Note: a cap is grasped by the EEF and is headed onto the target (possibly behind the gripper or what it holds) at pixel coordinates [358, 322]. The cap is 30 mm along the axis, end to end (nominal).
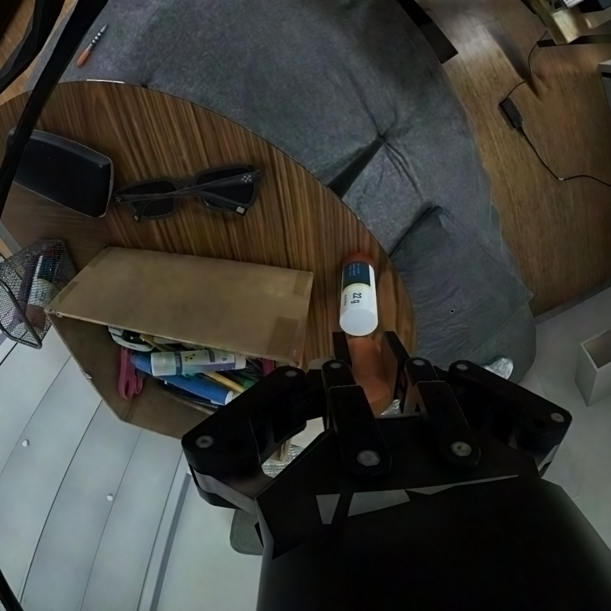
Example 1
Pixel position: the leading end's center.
(358,354)
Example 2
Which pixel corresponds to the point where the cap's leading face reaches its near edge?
(358,337)
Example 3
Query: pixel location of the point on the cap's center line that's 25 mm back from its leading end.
(363,384)
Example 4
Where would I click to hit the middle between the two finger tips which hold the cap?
(362,347)
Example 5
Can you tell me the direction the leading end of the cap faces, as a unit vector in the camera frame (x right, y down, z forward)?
[0.02, -0.55, 0.83]
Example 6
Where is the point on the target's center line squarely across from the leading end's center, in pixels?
(358,359)
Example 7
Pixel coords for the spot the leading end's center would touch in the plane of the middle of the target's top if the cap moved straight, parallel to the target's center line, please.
(358,317)
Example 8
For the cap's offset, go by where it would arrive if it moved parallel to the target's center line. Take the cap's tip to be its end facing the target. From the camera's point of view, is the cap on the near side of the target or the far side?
The near side.
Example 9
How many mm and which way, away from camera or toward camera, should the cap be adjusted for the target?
4.5 mm away from the camera.
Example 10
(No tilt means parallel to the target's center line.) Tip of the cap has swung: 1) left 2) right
1
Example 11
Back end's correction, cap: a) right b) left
b
